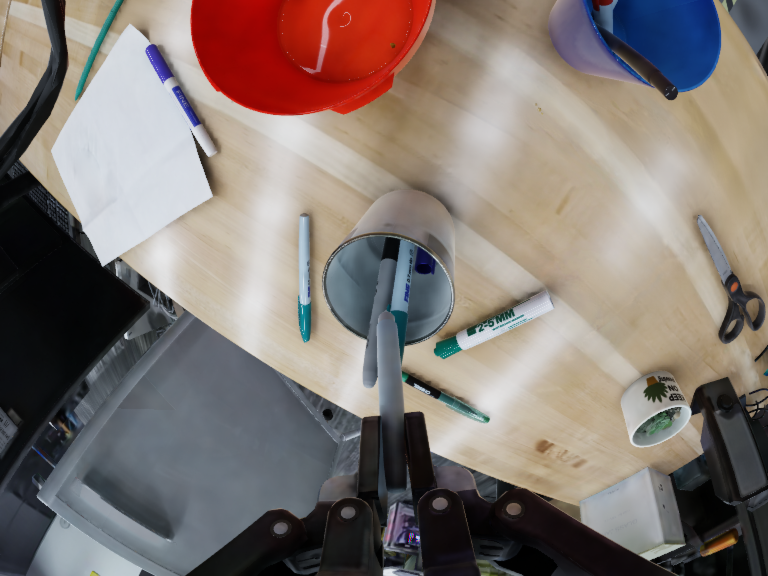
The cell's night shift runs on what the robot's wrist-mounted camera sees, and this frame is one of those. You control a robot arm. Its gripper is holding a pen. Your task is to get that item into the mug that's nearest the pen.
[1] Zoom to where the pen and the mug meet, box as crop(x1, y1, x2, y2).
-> crop(280, 160, 530, 410)
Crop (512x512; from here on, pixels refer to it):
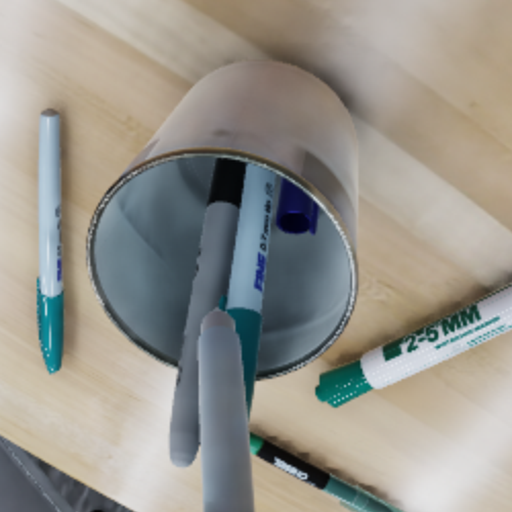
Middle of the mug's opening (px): (217,279)
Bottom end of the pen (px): (216,307)
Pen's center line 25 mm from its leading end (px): (220,369)
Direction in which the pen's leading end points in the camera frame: [-0.03, -0.52, 0.85]
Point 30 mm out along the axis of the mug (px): (192,351)
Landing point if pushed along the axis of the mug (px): (221,295)
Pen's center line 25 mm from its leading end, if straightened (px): (196,370)

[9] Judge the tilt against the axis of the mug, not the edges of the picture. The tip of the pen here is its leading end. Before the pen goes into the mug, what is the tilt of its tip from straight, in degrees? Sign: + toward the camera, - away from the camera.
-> -5°

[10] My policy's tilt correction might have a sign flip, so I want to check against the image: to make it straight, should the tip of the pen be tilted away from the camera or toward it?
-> The tip should be tilted toward the camera.

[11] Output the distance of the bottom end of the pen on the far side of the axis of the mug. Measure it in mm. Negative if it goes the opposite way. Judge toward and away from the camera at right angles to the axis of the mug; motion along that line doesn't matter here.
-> 4.5

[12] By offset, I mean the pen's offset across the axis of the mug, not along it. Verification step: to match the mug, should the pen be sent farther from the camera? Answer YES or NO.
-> NO
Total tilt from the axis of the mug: 13°
